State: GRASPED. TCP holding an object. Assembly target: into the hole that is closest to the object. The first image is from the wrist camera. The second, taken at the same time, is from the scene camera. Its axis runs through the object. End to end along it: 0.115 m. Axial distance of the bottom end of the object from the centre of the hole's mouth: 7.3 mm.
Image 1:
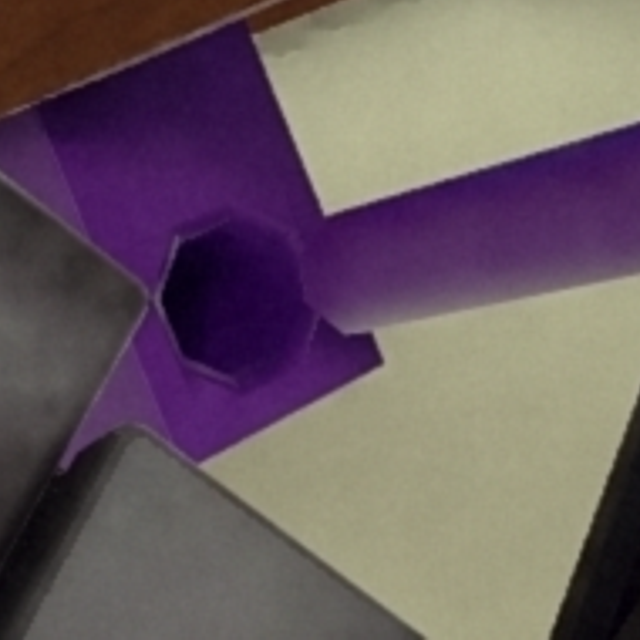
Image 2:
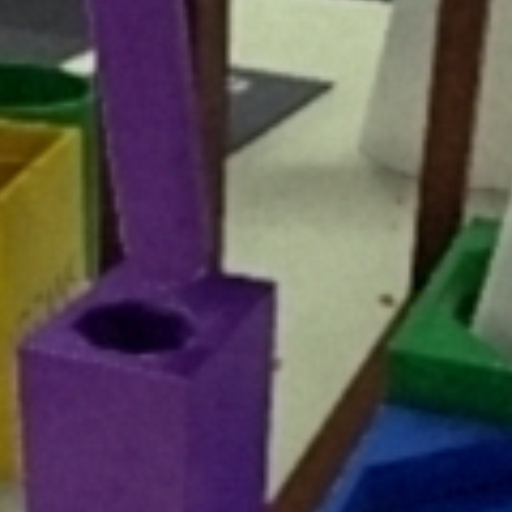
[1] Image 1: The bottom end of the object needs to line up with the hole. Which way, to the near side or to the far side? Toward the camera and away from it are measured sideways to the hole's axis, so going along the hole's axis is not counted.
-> near side

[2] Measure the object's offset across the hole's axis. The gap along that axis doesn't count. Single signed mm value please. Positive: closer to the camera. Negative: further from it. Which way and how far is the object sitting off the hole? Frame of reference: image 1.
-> -4.6

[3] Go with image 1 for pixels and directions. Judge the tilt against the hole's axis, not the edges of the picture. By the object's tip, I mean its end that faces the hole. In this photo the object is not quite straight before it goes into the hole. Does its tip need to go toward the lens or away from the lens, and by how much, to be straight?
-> Toward the lens, 8°
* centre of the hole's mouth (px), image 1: (239, 297)
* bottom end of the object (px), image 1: (342, 274)
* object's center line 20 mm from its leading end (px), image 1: (462, 244)
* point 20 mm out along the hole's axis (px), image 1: (384, 255)
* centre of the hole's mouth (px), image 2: (138, 326)
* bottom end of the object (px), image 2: (171, 276)
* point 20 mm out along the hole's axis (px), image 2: (137, 151)
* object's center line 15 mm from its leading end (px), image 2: (153, 137)
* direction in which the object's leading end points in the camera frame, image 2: [0.05, 0.90, 0.44]
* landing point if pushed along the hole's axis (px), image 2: (170, 337)
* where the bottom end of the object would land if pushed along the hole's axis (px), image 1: (291, 289)

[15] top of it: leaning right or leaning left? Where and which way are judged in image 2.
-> left

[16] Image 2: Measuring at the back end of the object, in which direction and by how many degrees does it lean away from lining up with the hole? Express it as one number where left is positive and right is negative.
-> +7°
